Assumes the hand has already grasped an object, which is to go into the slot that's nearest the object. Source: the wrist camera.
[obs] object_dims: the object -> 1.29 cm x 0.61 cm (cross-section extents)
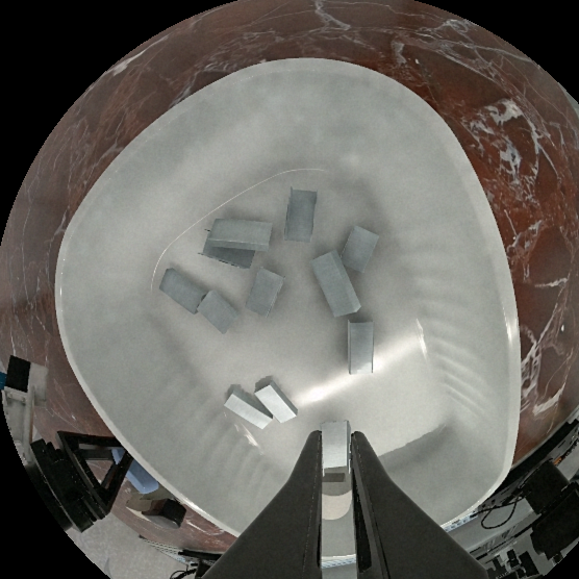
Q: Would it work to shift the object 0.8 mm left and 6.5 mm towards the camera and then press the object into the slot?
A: No. That move goes the wrong way. Tilt the object's rear end 5.6° right and 4.5° towards the camera, pivoting on its leading end. Roll it 4.1° clockwise, as seen from its rear end. Move the object 0.8 mm left and 6.5 mm away from the camera. Then slide it straight in.
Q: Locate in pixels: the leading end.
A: (335, 470)
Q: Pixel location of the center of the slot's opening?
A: (333, 477)
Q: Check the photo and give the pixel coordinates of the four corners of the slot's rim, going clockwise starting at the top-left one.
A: (321, 473), (344, 472), (346, 482), (321, 482)
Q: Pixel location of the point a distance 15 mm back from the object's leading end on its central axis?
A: (335, 449)
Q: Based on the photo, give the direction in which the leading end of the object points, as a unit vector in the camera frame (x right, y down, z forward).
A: [0.04, 0.98, 0.20]
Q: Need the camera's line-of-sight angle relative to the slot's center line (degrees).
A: 35.3
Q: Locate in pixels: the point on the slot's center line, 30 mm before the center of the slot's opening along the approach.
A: (337, 442)
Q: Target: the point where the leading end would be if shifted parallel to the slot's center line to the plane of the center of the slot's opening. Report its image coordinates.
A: (333, 486)
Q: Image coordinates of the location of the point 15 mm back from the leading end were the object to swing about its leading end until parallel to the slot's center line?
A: (338, 451)
